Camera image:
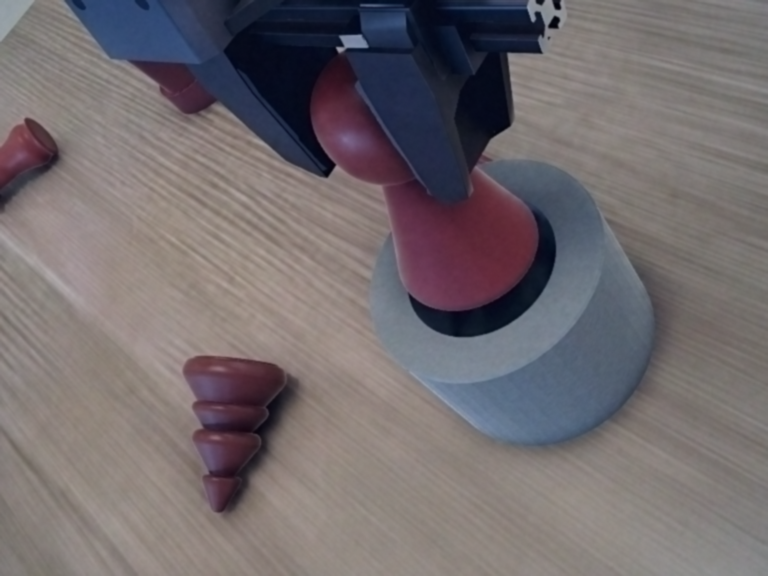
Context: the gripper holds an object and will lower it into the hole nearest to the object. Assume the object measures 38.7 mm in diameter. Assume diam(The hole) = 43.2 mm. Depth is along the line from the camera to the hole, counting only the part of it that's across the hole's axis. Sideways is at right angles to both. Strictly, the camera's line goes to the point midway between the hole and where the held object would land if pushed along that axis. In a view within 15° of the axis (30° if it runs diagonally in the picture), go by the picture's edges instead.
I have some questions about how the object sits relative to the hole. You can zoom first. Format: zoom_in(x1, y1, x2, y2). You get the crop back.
zoom_in(360, 110, 660, 410)
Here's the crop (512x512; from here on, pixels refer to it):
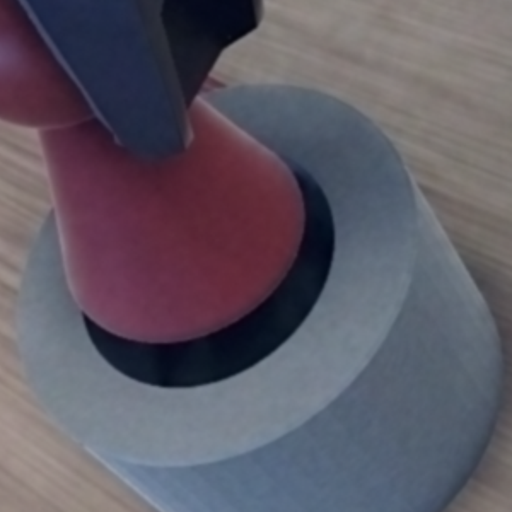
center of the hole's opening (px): (202, 262)
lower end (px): (186, 244)
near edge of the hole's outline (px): (276, 349)
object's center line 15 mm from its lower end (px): (154, 185)
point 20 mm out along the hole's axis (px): (147, 197)
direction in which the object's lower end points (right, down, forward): [0.39, 0.55, 0.74]
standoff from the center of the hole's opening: 3.2 mm
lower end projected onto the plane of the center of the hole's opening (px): (195, 253)
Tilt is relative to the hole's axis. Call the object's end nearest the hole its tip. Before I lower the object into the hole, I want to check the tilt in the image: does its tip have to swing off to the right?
Yes
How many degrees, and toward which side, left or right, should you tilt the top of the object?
8 degrees, left
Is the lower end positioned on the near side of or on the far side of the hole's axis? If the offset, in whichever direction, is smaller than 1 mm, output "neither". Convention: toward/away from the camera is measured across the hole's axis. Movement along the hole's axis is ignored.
far side
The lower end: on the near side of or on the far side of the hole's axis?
far side
